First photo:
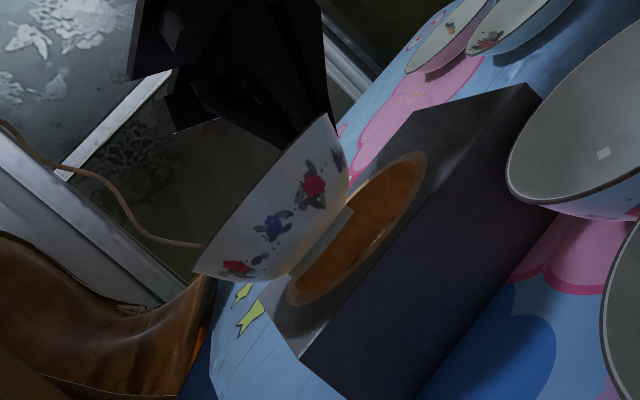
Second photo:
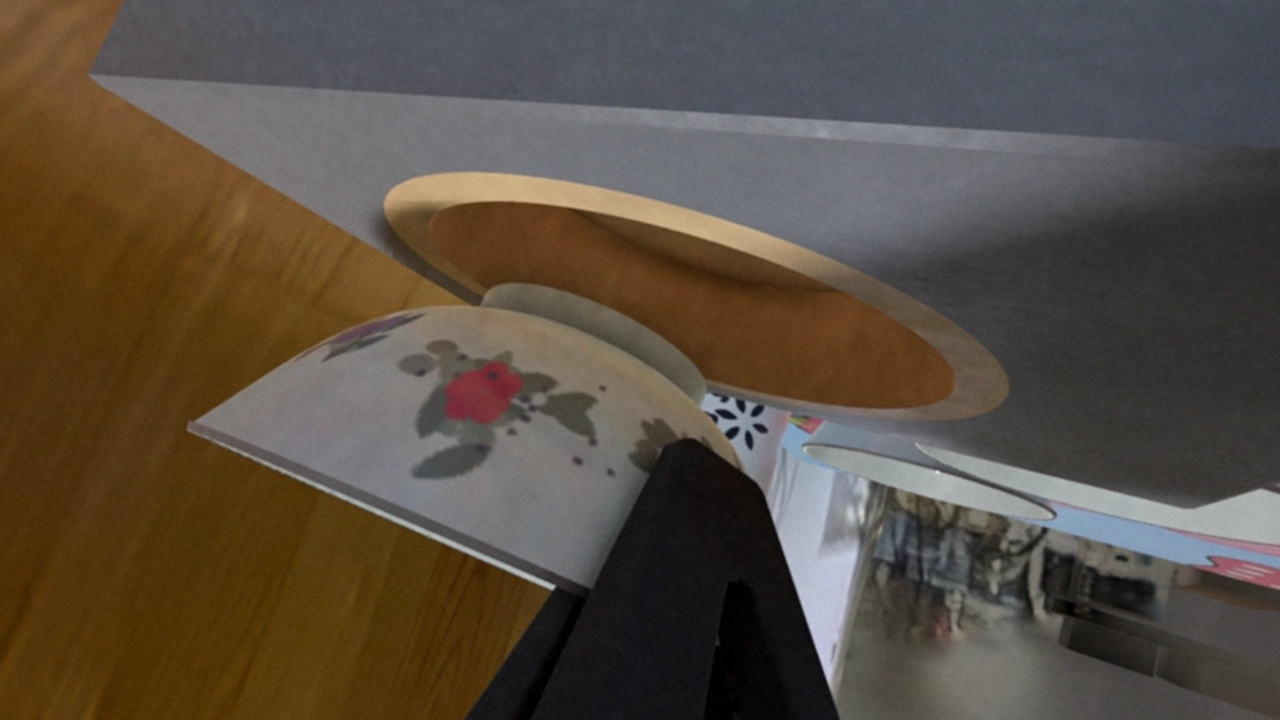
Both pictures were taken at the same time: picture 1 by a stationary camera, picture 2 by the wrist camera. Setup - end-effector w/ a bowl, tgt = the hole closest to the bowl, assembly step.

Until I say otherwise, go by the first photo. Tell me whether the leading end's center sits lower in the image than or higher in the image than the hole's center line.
Lower
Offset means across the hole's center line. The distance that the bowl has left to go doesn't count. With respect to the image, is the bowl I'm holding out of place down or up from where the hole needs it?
down
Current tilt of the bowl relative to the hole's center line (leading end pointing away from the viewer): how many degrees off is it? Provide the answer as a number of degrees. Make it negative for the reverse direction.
-11
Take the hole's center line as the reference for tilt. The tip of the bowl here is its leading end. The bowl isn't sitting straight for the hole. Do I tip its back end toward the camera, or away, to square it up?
Toward
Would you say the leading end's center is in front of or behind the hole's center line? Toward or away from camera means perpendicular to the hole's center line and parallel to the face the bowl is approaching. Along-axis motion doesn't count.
In front
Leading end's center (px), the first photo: (324, 245)
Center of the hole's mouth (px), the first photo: (353, 225)
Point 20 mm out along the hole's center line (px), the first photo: (321, 196)
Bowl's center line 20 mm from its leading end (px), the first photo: (289, 216)
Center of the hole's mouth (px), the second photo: (680, 326)
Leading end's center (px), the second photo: (594, 350)
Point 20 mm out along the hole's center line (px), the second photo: (641, 452)
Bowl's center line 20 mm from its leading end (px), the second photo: (544, 459)
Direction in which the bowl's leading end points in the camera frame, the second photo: [0.37, -0.87, 0.33]
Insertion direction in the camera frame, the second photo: [0.30, -0.94, 0.17]
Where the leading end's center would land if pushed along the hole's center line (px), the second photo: (605, 318)
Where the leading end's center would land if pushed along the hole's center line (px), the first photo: (334, 254)
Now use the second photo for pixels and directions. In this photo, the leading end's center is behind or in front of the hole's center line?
Behind
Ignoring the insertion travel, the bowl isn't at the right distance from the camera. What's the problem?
It's too far from the camera.
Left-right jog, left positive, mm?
-12 mm
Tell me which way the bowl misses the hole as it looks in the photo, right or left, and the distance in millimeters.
Left, 12 millimeters
